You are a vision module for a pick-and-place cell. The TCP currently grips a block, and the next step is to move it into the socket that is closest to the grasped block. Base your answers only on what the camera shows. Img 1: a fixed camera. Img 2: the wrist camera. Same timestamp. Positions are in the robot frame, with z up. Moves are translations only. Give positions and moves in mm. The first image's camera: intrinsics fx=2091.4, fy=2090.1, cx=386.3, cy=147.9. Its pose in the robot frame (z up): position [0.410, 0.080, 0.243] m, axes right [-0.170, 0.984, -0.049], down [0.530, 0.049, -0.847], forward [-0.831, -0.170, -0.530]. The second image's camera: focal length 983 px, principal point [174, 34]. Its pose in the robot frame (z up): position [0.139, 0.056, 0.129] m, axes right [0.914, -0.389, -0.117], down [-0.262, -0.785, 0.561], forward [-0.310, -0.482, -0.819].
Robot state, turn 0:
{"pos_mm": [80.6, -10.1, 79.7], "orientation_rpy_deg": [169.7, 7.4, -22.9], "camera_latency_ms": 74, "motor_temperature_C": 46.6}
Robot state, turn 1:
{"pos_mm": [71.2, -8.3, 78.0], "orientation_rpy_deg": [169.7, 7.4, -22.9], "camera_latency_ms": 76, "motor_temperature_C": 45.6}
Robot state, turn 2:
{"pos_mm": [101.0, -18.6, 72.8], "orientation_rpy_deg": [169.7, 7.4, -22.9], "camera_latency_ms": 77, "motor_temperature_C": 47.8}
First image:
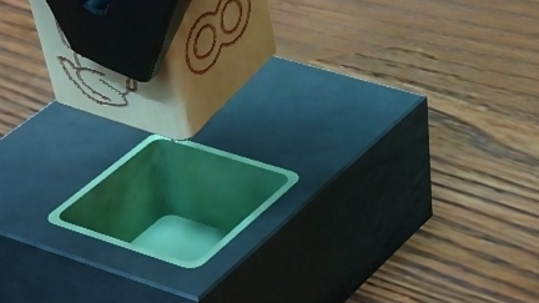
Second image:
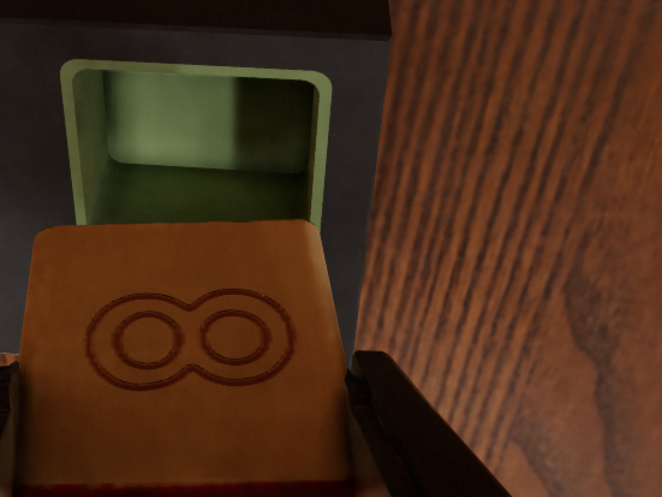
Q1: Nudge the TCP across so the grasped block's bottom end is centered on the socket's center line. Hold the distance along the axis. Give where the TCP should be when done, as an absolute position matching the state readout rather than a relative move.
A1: [99.2, -20.7, 72.8]

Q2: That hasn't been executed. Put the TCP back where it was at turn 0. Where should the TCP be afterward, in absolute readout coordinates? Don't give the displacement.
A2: [80.6, -10.1, 79.7]

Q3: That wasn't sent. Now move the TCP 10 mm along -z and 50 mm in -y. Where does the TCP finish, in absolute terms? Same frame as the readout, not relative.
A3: [101.0, -68.6, 62.8]
